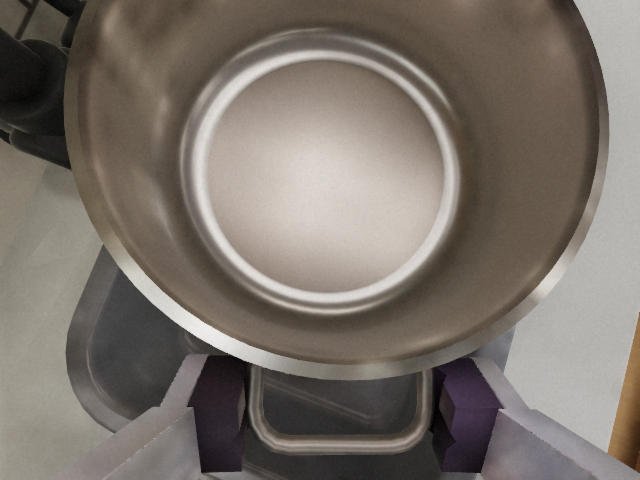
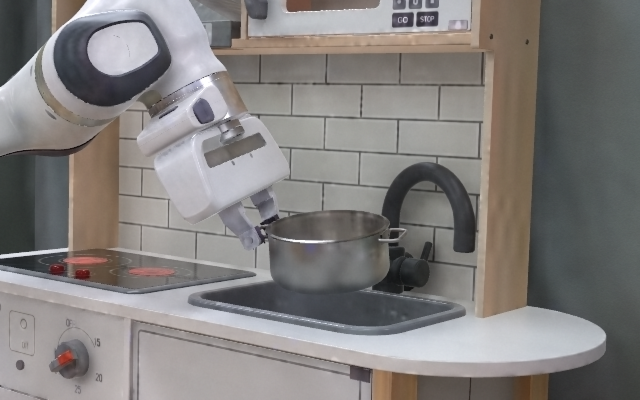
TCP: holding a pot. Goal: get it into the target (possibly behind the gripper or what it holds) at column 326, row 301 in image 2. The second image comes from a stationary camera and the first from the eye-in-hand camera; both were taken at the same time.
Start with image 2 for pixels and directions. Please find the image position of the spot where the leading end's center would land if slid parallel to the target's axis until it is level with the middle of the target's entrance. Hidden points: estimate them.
(329, 302)
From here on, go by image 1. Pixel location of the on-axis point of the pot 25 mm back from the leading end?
(336, 147)
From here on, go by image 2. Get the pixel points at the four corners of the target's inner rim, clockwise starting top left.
(187, 296), (289, 279), (465, 305), (373, 329)
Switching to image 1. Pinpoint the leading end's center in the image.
(327, 172)
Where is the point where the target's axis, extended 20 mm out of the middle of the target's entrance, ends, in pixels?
(315, 189)
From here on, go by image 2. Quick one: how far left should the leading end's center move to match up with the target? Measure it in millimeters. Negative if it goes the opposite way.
3.8
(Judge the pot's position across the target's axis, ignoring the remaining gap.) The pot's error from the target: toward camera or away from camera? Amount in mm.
Toward camera, 6.6 mm.
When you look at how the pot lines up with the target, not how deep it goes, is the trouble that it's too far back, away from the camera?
No
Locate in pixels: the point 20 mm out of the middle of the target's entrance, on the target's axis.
(326, 281)
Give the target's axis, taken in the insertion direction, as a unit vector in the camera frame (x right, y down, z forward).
[-0.03, 1.00, 0.08]
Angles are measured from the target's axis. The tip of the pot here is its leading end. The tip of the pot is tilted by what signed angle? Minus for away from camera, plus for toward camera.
-9°
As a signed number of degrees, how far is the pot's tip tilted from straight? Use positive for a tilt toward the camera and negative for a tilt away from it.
-9°
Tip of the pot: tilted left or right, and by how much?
Right by 5°
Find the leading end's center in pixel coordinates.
(330, 279)
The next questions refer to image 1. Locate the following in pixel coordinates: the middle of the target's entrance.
(320, 203)
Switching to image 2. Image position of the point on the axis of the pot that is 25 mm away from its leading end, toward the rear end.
(329, 255)
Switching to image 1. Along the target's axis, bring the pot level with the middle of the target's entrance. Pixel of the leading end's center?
(331, 190)
